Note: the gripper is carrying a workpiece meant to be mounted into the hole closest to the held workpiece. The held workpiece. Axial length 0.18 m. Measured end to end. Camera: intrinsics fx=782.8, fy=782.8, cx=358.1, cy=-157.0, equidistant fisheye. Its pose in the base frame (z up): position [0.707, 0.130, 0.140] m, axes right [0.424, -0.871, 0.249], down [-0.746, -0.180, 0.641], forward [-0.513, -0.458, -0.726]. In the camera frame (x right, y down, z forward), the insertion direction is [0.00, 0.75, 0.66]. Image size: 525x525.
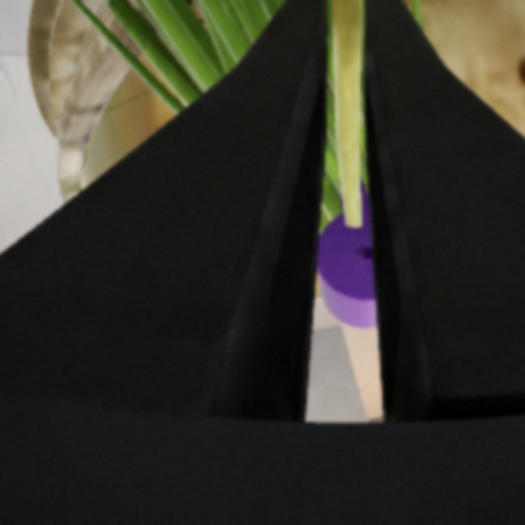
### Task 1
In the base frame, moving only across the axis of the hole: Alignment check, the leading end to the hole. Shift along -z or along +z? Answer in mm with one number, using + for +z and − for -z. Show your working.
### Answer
Move right ≈ 3.0 mm, along [0.43, -0.87, 0.24]
Move farther from the camera ≈ -5.1 mm, along [0.11, -0.22, -0.97]
z: 3.0 × 0.24 + -5.1 × -0.97 = 5.7 mm
Final answer: 5.7

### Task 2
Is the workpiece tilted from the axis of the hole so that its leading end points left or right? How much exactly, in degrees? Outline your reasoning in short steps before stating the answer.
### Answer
Leading end at [353, 227]
50 mm back along its center line: [353, 131]
If it were straight, that would be at [351, 135]
The difference has a component of 2.4 px right
At about 5.34 px/mm, that's 2.4 / 5.34 = 0.4 mm
Its tail end leans asin(0.4 / 50) = 0° that way
Final answer: 0°

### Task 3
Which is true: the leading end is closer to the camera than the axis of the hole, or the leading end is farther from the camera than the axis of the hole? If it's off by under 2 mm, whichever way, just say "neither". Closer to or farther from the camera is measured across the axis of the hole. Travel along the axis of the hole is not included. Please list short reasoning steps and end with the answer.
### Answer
Leading end at [353, 227], hole at [366, 252]
Gap along the axis ≈ 5.0 mm
Pushed straight in, it lands at [354, 233]
Its miss has a component of 19.0 px farther from the camera
Scale that way ≈ 3.7 px/mm
Offset = 19.0 / 3.7 = 5.1 mm
Final answer: farther

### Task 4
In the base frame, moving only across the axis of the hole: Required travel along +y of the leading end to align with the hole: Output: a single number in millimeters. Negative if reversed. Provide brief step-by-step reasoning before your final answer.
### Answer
Move right ≈ 3.0 mm, along [0.43, -0.87, 0.24]
Move farther from the camera ≈ -5.1 mm, along [0.11, -0.22, -0.97]
y: 3.0 × -0.87 + -5.1 × -0.22 = -1.5 mm
Final answer: -1.5

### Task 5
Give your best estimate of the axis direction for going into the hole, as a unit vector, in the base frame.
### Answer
[-0.90, -0.44, 0.00]

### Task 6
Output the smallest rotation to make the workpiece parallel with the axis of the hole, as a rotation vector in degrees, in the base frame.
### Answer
[0, -1, 1]
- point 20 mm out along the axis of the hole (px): [366, 225]
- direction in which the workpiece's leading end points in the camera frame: [0.00, 0.76, 0.65]
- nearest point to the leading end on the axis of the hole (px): [366, 246]
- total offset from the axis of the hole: 5.9 mm
